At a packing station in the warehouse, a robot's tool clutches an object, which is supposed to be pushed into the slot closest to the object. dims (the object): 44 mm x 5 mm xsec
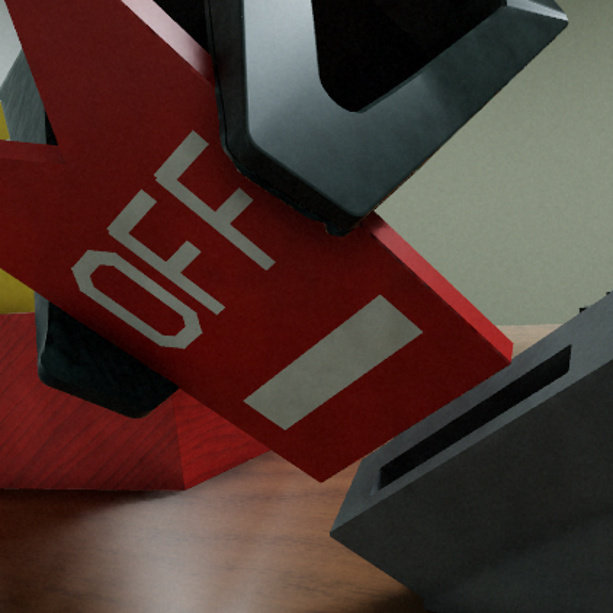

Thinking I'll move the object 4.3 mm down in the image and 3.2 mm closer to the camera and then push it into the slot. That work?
No. That move goes the wrong way. Tilt the object's back end 4 degrees farther from the camera, pivoting on its leading end. Move the object 4.3 mm up in the image and 3.2 mm closer to the camera. Then push it straight in.
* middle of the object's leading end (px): [411, 418]
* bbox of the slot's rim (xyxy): [368, 343, 572, 496]
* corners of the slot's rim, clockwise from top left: [380, 467], [572, 343], [568, 372], [368, 496]
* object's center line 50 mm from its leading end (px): [123, 192]
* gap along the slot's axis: 6.4 mm
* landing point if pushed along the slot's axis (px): [440, 441]
